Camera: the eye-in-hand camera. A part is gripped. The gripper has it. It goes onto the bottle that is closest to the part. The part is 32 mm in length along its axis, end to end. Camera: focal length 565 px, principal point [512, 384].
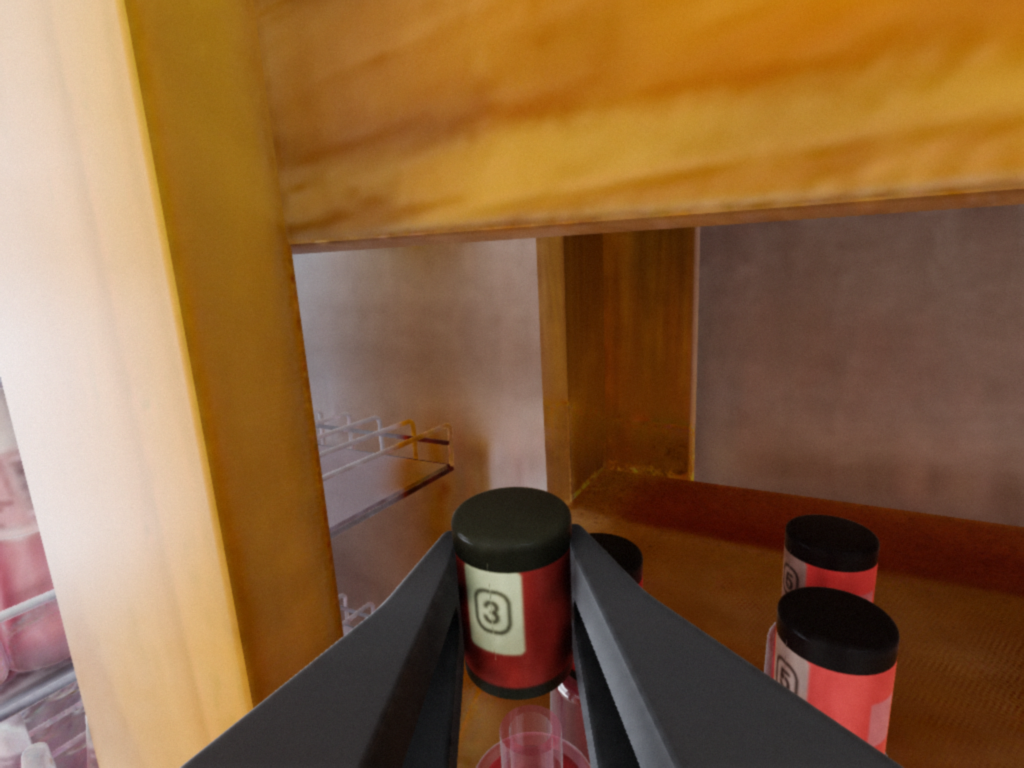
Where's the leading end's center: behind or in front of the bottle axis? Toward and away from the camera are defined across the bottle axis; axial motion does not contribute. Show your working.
Leading end at [519, 655], bottle at [530, 728]
Gap along the axis ≈ 18.9 mm
Pushed straight on, it lands at [523, 735]
Its miss has a component of 6.1 px toward the viewer
Scale that way ≈ 3.97 px/mm
Offset = 6.1 / 3.97 = 1.5 mm
Answer: In front

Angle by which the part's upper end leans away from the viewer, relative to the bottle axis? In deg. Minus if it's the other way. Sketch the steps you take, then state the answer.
If it were straight, the part would be seen about 52° from end-on
It's seen about 48° from end-on
Its upper end leans 52 - 48 = 4° toward the viewer, so its leading end points away from the viewer
Answer: -4

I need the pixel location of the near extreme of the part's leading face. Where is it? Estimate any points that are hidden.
[521, 699]

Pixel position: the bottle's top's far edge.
[529, 704]

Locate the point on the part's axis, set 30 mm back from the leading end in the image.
[511, 520]

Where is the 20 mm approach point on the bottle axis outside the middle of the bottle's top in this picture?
[526, 645]

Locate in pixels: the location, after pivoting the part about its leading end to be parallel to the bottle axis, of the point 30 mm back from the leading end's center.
[512, 516]

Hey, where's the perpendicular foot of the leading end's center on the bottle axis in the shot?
[526, 650]
